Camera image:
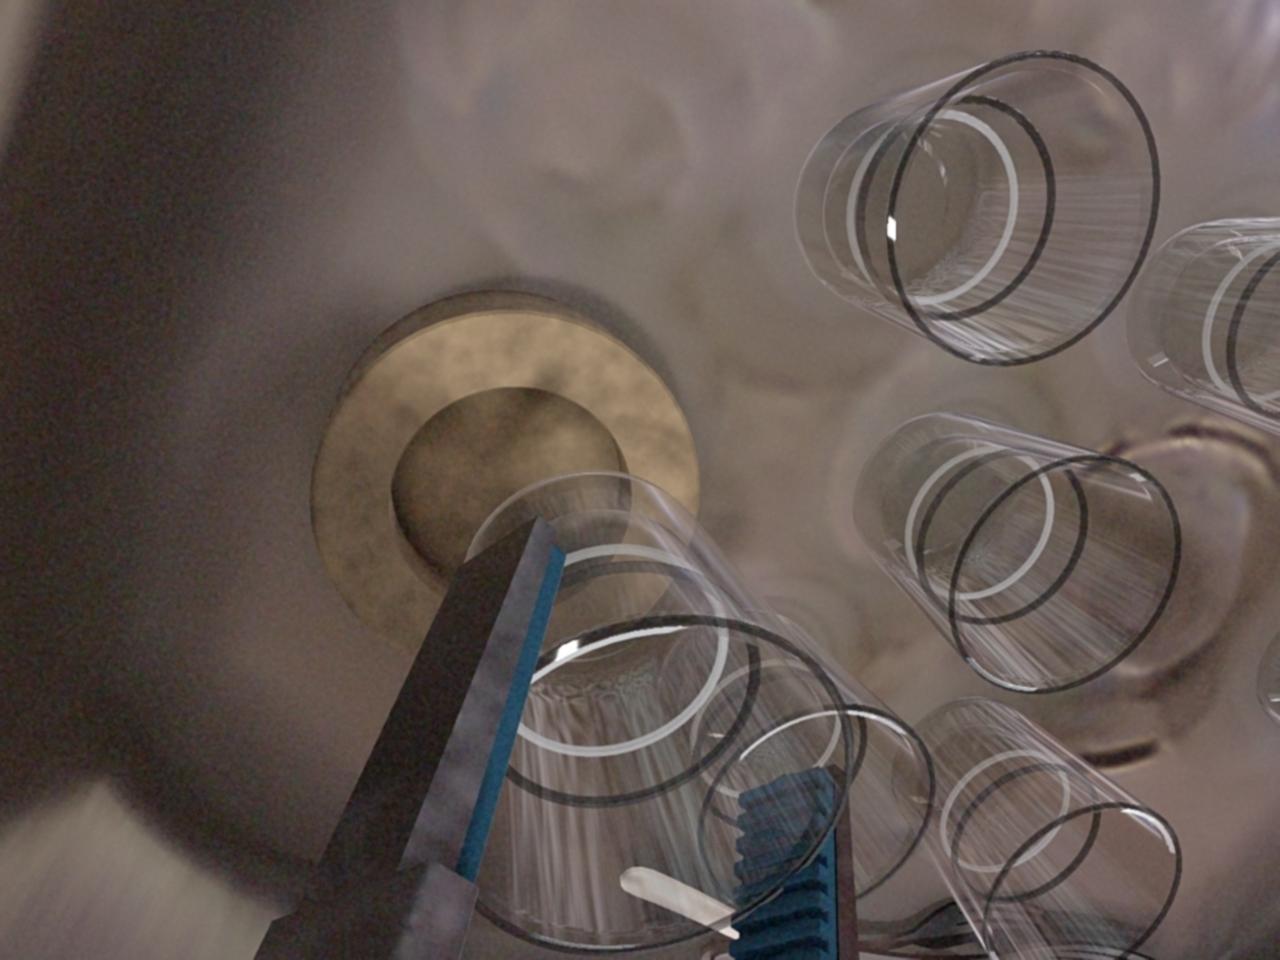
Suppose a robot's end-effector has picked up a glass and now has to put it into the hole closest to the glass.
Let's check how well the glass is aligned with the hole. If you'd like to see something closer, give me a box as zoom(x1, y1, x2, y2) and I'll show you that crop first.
zoom(340, 250, 970, 880)
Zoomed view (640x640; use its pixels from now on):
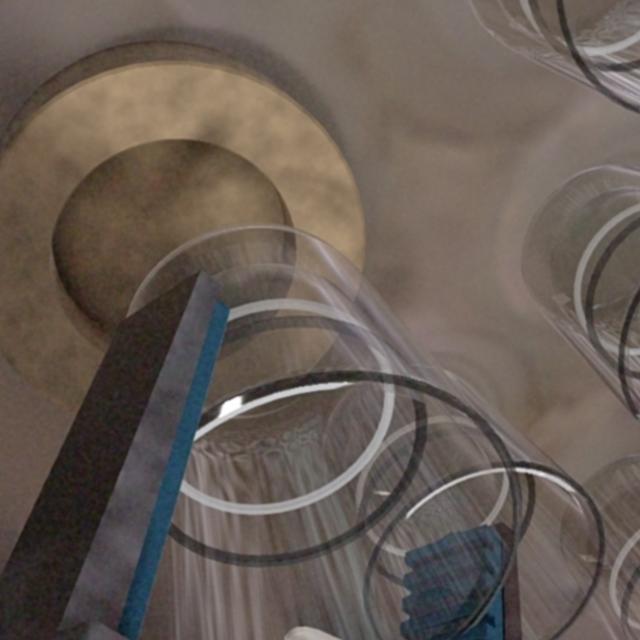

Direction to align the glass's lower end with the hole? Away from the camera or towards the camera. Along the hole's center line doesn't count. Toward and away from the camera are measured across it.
Towards

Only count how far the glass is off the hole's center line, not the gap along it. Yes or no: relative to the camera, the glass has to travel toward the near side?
Yes

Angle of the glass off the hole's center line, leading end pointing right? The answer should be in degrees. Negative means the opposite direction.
+2

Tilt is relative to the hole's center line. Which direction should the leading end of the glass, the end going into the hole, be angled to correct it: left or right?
left

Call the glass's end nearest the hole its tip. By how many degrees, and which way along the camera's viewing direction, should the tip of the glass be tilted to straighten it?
5° away from the camera

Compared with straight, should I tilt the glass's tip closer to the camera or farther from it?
Farther from the camera.

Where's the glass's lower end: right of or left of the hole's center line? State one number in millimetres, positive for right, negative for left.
+8.7
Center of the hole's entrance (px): [176, 259]
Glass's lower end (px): [248, 334]
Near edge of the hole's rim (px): [136, 145]
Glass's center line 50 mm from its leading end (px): [303, 507]
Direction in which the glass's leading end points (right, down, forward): [-0.21, -0.40, 0.89]
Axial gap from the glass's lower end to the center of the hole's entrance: 24.6 mm
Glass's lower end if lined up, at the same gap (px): [188, 303]
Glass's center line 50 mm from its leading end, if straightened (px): [307, 479]
